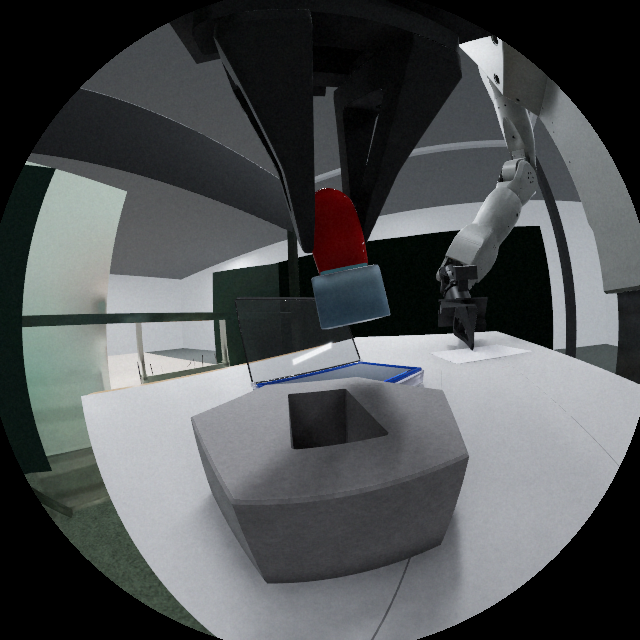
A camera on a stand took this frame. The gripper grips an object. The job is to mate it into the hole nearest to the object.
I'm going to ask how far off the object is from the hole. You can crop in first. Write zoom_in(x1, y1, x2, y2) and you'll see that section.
zoom_in(200, 120, 540, 460)
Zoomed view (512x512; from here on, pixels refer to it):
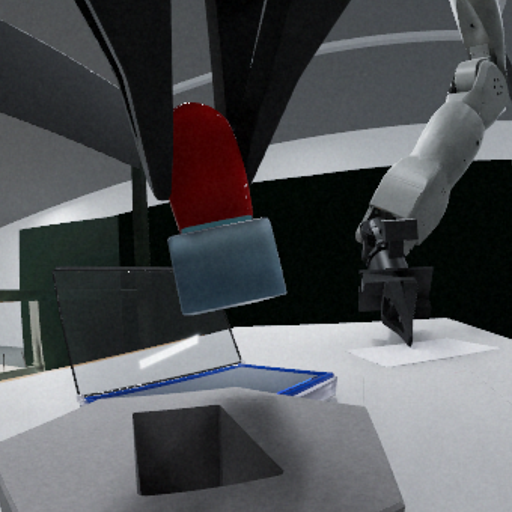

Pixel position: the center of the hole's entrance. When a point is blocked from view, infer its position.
[190, 437]

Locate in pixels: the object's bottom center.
[229, 306]

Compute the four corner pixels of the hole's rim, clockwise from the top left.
[132, 412], [219, 404], [286, 473], [137, 496]

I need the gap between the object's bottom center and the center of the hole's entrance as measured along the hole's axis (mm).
29.2

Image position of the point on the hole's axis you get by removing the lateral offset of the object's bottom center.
[183, 311]

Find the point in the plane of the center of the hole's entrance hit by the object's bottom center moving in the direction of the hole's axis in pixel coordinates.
[233, 408]

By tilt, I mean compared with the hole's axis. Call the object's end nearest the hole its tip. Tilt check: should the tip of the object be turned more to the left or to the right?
left

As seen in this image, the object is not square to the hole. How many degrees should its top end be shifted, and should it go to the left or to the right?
8 degrees, to the right

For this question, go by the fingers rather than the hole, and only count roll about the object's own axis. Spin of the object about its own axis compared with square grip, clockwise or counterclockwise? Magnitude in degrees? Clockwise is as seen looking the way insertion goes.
13° clockwise

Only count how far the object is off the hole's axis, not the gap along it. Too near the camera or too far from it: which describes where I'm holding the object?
Too far from it.

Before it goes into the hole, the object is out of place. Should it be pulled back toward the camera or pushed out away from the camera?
Pulled back

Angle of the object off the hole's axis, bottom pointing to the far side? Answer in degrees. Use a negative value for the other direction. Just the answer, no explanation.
-2

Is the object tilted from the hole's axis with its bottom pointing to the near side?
Yes

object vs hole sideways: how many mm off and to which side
11.4 mm, right

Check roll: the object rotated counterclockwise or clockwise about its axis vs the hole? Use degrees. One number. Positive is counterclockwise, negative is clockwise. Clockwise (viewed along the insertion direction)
-13
